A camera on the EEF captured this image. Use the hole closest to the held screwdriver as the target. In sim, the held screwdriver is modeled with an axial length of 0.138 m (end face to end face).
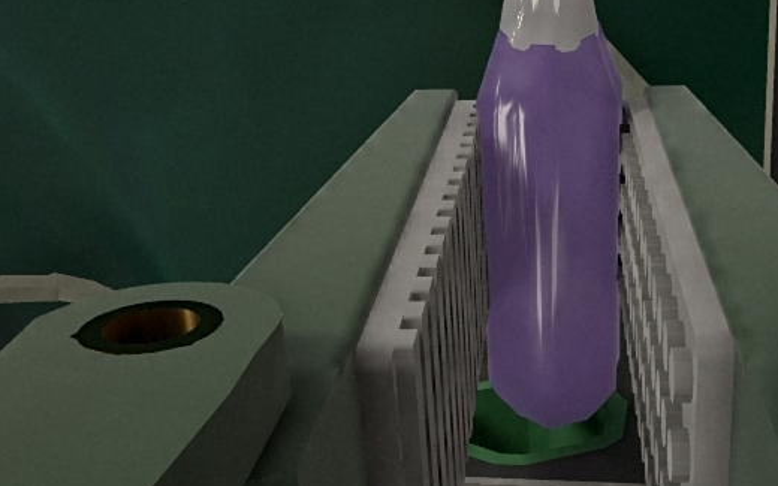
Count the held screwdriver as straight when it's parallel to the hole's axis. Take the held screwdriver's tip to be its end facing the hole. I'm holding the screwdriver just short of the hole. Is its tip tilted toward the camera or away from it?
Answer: Away from the camera.
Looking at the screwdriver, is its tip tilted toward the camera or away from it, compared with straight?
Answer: away
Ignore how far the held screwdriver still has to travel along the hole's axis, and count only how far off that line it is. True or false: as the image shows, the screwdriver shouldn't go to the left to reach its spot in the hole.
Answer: False
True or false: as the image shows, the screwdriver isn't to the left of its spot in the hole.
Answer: True
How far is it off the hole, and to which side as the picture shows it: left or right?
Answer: 3.7 mm to the right
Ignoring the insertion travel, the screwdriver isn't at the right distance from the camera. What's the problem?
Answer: It's too close to the camera.
